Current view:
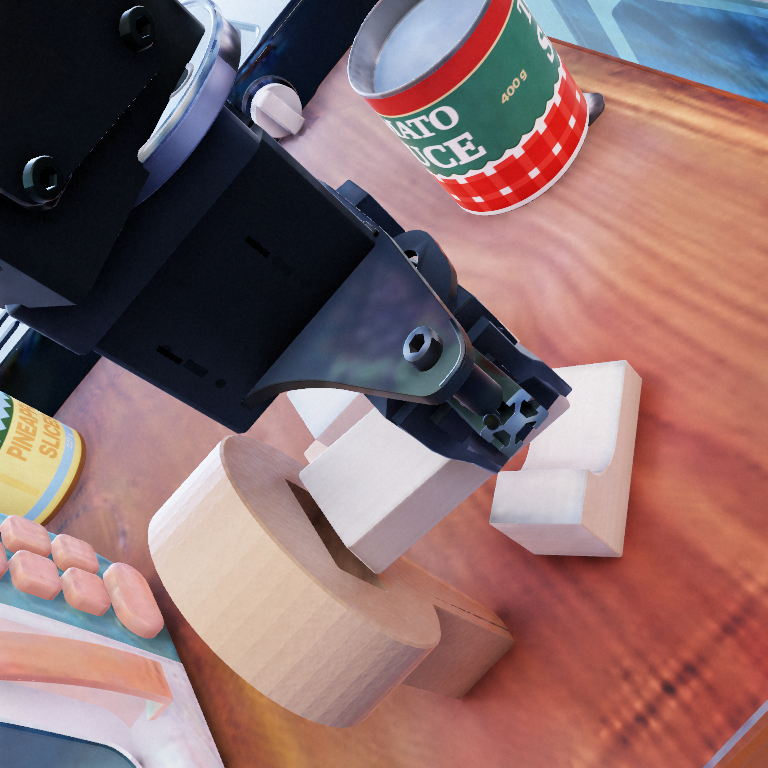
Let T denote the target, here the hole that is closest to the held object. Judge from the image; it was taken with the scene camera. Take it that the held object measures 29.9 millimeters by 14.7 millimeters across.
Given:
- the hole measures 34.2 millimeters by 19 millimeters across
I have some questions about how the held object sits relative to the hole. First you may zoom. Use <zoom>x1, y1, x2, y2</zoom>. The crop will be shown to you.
<zoom>250, 430, 510, 690</zoom>
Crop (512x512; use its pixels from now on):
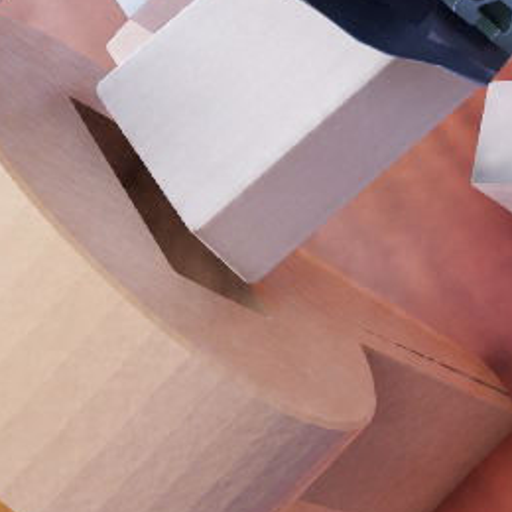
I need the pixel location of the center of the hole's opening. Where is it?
(167, 204)
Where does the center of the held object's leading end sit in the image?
(168, 185)
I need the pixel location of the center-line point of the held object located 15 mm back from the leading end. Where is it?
(261, 104)
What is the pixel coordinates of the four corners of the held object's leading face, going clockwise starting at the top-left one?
(90, 86), (150, 143), (252, 290), (190, 233)
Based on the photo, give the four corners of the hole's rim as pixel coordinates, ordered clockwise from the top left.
(66, 93), (160, 147), (274, 321), (174, 272)
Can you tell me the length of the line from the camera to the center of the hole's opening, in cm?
20.9 cm
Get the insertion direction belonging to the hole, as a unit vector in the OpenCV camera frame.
[-0.67, 0.73, 0.10]
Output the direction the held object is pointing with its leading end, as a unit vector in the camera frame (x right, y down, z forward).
[-0.76, 0.65, -0.04]
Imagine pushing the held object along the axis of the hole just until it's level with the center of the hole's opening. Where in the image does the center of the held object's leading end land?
(155, 199)
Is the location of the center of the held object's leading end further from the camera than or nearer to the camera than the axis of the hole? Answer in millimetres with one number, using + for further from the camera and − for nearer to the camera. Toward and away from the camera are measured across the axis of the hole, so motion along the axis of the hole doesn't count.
-2
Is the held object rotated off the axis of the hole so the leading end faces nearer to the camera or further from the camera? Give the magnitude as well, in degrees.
8.6 deg nearer
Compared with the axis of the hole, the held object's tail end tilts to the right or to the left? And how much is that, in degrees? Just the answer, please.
6.1 deg right
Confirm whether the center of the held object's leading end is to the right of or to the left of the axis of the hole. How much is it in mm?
1 mm left
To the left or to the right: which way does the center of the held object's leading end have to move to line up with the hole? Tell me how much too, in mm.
1 mm right
